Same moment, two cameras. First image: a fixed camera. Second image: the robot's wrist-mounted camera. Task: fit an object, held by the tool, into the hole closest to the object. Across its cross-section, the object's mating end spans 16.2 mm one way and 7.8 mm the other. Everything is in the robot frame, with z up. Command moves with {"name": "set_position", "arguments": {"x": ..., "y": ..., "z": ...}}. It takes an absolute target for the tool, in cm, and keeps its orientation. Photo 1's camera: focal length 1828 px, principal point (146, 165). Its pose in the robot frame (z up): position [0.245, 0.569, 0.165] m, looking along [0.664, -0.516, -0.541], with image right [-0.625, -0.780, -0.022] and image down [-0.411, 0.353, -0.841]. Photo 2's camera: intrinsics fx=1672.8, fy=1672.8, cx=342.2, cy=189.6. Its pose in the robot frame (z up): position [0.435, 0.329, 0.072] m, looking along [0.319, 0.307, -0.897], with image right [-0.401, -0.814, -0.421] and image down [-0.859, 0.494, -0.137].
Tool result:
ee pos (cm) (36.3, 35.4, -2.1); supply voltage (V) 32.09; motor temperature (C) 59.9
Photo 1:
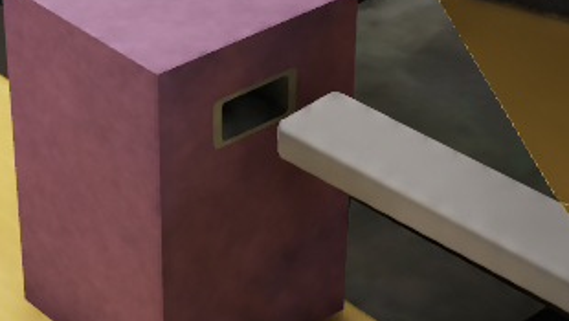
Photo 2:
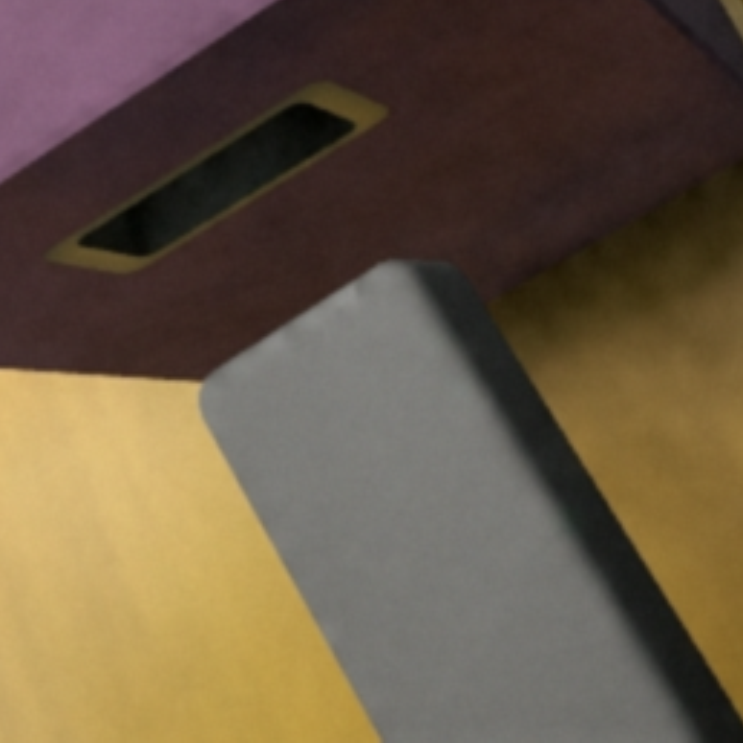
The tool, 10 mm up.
{"name": "set_position", "arguments": {"x": 36.3, "y": 35.4, "z": -1.1}}

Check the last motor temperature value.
59.9 C
